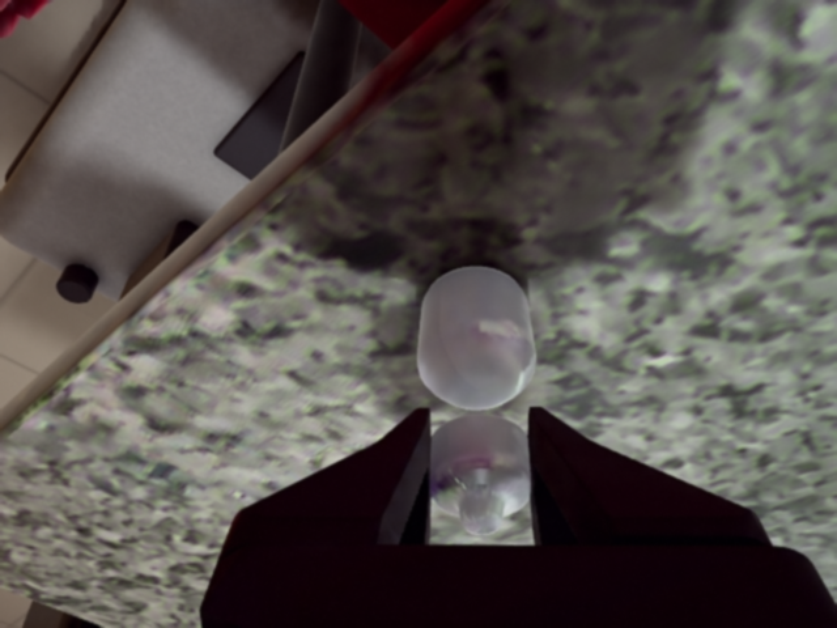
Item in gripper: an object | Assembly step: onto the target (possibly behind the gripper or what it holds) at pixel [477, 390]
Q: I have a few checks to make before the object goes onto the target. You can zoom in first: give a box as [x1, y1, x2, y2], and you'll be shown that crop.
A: [290, 328, 590, 628]
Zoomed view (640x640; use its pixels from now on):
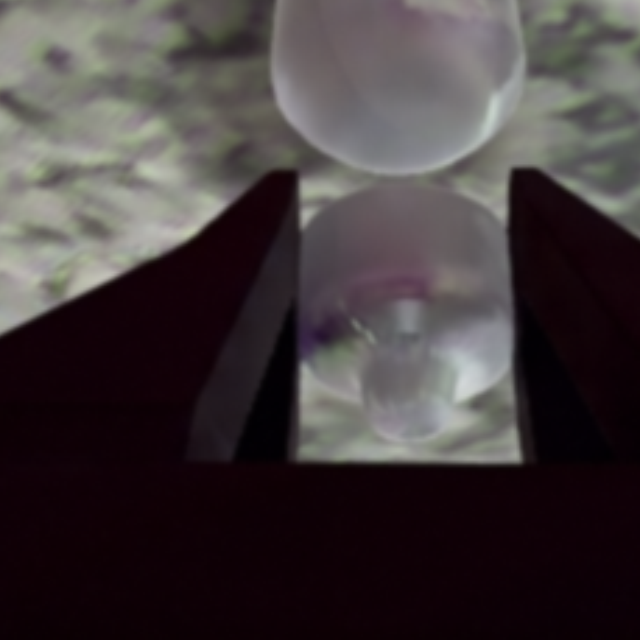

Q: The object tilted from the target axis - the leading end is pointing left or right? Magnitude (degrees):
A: 0°

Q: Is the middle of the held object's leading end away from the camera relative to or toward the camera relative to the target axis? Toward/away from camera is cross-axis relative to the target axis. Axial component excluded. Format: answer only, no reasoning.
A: Toward

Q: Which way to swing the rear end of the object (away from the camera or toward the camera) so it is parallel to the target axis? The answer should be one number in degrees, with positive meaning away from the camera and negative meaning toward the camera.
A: 1

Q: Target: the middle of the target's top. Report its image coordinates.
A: (399, 132)

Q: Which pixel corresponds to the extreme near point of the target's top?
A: (398, 81)

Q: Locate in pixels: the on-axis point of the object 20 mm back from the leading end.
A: (409, 415)

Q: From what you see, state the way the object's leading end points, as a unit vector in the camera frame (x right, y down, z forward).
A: [0.03, -0.69, 0.72]

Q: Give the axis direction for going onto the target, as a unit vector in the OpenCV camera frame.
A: [0.03, -0.70, 0.71]

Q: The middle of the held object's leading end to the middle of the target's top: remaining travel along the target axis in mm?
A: 17.2 mm

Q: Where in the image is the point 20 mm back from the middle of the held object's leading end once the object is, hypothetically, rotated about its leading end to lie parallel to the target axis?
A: (408, 417)

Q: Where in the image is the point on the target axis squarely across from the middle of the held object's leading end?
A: (403, 257)

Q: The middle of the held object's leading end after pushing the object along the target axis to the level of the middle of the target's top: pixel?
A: (399, 122)
